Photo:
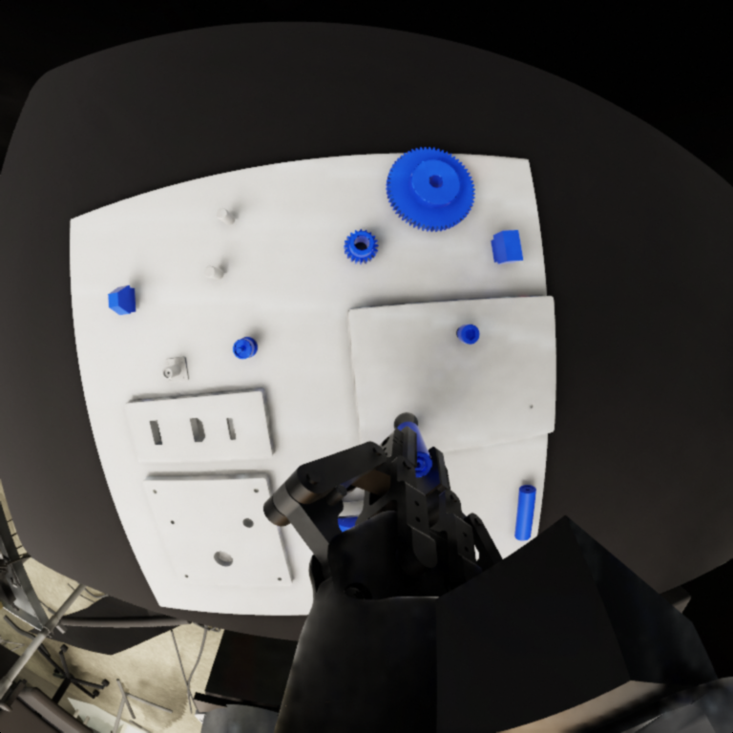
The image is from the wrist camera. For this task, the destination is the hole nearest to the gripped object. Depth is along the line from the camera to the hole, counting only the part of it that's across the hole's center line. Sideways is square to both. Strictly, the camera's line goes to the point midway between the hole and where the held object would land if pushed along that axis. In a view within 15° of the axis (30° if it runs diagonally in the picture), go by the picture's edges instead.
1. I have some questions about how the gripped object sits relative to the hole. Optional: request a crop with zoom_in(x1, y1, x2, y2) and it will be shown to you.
zoom_in(370, 370, 470, 470)
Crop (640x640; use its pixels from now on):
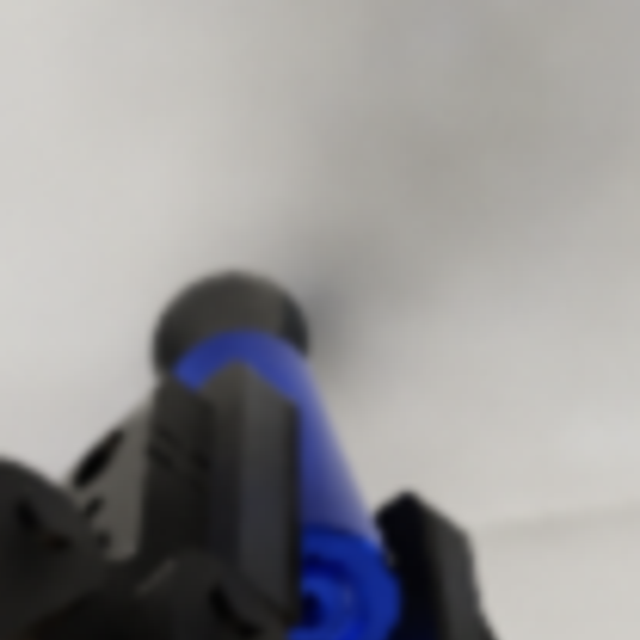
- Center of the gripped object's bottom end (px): (240, 400)
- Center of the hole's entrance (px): (230, 348)
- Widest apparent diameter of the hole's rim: 158 px
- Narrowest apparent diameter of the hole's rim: 145 px
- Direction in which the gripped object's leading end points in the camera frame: [-0.01, -0.20, 0.98]
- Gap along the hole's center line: 0.0021 m
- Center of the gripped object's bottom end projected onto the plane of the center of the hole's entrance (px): (236, 394)

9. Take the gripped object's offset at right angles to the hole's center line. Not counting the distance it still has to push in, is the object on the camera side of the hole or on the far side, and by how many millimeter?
On the far side, 4.9 mm.

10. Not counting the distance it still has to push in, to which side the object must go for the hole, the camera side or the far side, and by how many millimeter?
To the camera side, 4.9 mm.

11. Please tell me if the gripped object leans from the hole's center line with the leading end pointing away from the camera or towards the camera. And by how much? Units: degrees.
Towards, 1 deg

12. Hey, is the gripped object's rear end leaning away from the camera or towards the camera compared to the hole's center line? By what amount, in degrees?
Away, 1 deg
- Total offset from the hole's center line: 0.0052 m
